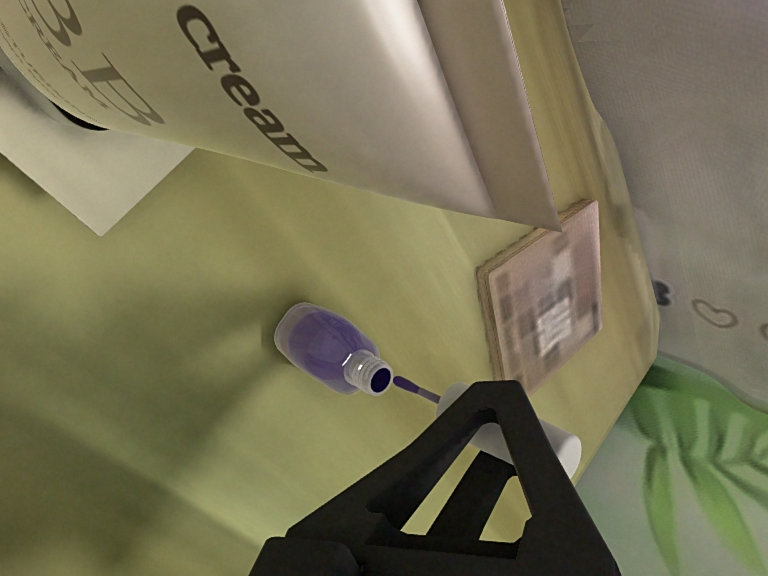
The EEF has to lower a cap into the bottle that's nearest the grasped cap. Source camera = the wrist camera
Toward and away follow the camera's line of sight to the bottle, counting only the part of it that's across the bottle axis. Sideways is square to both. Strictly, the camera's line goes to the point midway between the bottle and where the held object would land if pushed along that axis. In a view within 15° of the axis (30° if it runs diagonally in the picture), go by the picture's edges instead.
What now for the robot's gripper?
Swing the cap's back end 4° down in the image, pivoting on its leading end. Shift the cap 2.8 mm down in the image and 6.1 mm towards the camera. Then slide it straight in.
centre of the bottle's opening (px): (381, 380)
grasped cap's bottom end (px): (395, 379)
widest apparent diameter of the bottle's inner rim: 26 px
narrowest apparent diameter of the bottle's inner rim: 17 px
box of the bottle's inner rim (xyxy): [370, 368, 390, 392]
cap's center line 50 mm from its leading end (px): (511, 434)
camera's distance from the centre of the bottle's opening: 19.5 cm
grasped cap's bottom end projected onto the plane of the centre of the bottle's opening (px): (395, 379)
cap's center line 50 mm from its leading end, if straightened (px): (506, 445)
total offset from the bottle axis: 6.8 mm
